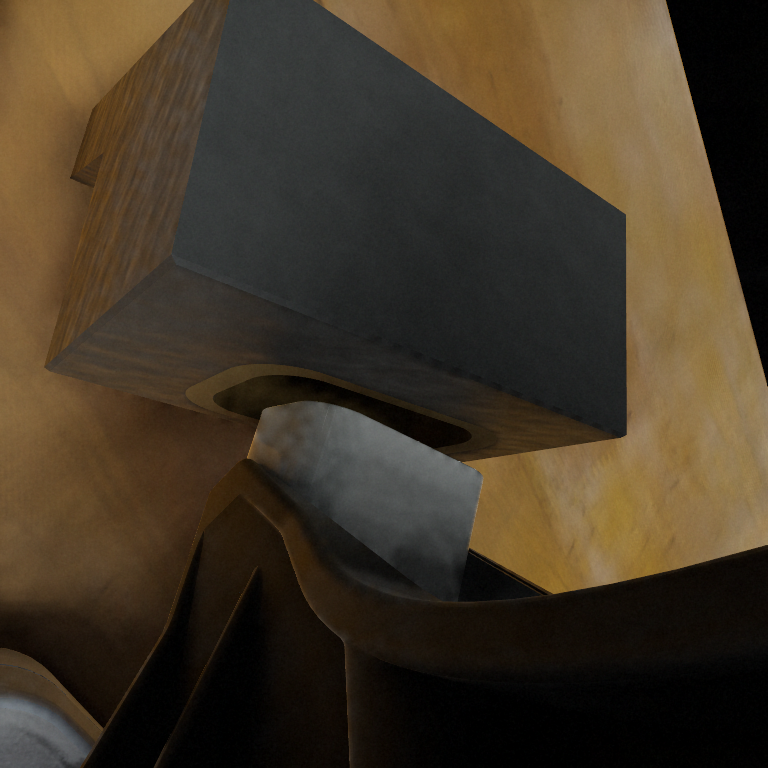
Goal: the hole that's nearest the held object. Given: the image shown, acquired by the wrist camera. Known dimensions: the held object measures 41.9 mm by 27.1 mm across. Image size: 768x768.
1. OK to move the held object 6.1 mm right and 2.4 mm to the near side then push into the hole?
Not yet. That move goes the wrong way. Swing the held object's tail end 8° right, pivoting on its leading end. Shift the held object 6.1 mm left and 2.4 mm to the near side. Then push it straight in.
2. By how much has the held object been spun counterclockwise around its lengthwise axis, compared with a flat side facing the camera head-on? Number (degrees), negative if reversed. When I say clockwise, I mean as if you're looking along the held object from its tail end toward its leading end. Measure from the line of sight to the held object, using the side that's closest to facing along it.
-34
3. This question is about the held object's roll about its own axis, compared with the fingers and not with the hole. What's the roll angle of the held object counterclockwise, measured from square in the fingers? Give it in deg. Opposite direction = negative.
-3
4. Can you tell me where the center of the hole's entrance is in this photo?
(345, 420)
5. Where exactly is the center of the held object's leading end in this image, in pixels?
(374, 446)
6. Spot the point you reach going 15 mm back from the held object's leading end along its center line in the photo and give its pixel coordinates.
(354, 523)
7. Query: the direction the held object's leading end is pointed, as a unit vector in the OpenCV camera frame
[0.25, -0.91, 0.33]
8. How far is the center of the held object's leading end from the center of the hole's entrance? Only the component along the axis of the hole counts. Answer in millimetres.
3.7 mm
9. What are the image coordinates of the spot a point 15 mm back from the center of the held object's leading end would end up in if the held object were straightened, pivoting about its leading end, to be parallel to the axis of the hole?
(365, 526)
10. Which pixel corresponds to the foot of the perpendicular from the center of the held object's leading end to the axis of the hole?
(342, 439)
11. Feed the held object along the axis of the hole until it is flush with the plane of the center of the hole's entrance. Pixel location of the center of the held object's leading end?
(376, 427)
